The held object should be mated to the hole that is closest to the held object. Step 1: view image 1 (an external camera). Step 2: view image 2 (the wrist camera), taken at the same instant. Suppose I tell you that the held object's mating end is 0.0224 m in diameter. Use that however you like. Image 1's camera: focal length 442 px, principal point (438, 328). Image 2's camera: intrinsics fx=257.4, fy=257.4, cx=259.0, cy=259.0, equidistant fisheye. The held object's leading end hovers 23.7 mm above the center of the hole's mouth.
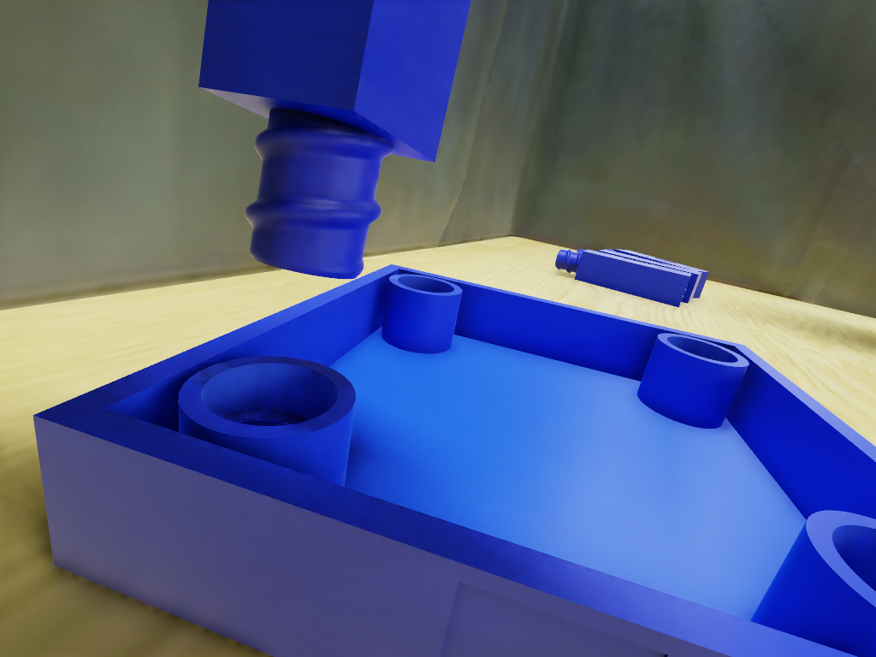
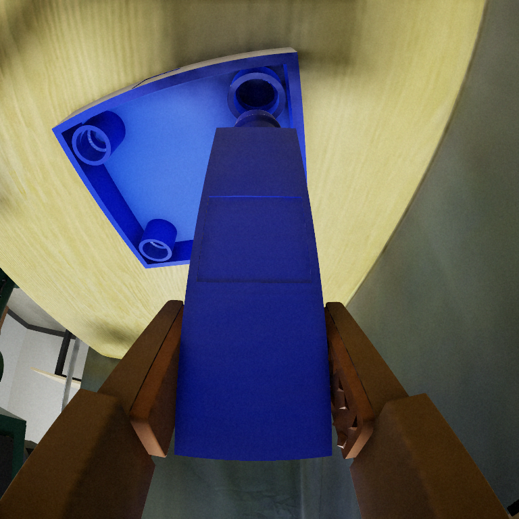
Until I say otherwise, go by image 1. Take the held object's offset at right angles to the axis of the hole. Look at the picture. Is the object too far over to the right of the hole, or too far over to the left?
right
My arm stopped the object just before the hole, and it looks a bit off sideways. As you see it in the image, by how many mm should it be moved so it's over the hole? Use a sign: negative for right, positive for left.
+4.5 mm
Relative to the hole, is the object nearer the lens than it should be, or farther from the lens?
Farther
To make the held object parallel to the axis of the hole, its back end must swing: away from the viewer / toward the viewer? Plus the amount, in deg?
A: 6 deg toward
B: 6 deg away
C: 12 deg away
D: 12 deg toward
A
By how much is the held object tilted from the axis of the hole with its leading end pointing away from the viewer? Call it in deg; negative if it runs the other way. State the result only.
-6
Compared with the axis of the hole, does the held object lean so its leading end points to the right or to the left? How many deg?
Left, 5 deg
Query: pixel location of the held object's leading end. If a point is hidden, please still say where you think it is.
(306, 266)
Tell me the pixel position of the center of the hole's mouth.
(273, 390)
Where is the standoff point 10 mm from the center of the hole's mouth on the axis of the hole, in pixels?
(276, 343)
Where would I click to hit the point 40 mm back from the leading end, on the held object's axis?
(346, 37)
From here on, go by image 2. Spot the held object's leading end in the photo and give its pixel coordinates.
(256, 127)
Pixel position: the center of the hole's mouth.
(256, 99)
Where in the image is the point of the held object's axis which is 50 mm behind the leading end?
(254, 202)
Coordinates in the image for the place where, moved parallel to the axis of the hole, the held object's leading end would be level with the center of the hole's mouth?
(256, 111)
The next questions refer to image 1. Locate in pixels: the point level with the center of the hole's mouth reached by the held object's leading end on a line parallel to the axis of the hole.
(297, 378)
